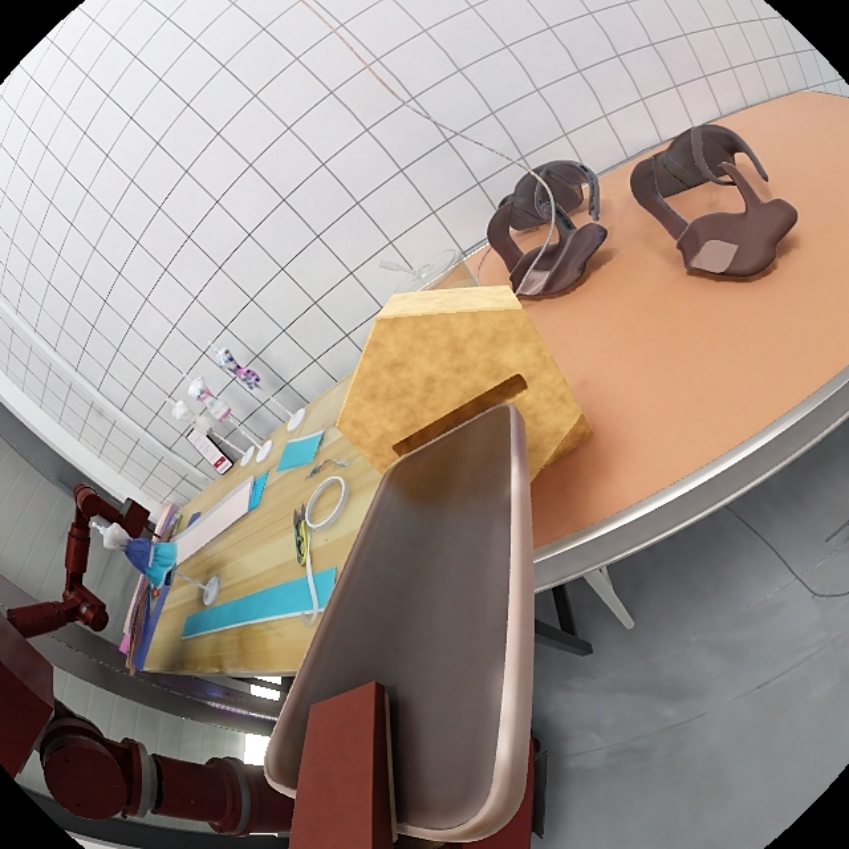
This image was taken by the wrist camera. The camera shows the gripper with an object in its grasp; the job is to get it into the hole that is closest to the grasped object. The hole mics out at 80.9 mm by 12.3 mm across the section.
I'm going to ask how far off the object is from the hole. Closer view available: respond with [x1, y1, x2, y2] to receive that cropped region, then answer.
[120, 190, 650, 720]
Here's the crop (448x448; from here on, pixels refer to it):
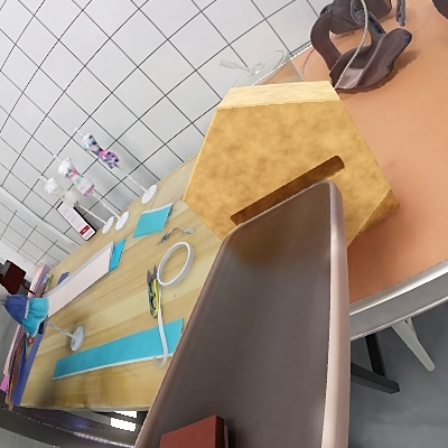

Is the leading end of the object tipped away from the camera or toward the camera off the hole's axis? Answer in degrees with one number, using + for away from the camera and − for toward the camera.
1

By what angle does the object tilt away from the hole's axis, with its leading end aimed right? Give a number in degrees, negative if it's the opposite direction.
6

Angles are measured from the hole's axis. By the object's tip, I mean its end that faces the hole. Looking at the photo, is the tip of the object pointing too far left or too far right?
It's pointing too far right.

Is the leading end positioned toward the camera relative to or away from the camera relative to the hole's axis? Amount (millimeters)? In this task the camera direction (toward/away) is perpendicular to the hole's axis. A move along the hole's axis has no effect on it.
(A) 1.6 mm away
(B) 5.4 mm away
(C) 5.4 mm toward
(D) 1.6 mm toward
B

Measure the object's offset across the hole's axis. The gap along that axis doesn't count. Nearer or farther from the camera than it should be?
farther

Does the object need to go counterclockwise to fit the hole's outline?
No
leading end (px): [280, 210]
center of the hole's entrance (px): [285, 194]
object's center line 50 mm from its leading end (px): [266, 267]
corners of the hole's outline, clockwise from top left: [228, 217], [338, 153], [348, 170], [240, 229]
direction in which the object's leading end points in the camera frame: [0.18, -0.51, 0.84]
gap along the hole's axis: 9.5 mm
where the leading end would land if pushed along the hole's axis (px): [280, 202]
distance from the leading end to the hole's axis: 6.2 mm
